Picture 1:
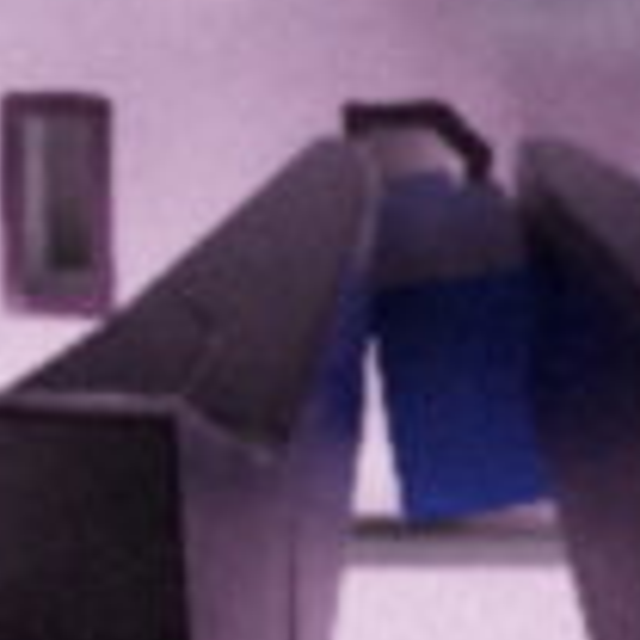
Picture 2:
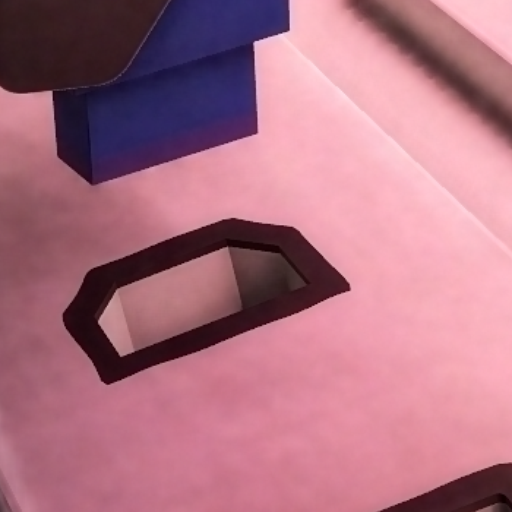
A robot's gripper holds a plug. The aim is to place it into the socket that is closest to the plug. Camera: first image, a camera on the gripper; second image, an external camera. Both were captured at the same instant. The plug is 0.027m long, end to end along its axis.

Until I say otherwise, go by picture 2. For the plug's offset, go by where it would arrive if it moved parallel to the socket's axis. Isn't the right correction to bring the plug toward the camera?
Yes
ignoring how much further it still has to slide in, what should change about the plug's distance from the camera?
make it closer
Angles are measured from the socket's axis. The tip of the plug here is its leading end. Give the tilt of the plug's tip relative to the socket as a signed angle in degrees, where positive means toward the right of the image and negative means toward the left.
-10°
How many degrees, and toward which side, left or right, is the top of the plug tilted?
10 degrees, right
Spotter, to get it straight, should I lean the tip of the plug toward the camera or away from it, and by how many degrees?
Away from the camera, 5°
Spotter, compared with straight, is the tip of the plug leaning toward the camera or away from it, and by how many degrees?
Toward the camera, 5°
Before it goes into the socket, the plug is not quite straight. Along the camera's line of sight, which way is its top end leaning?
Away from the camera
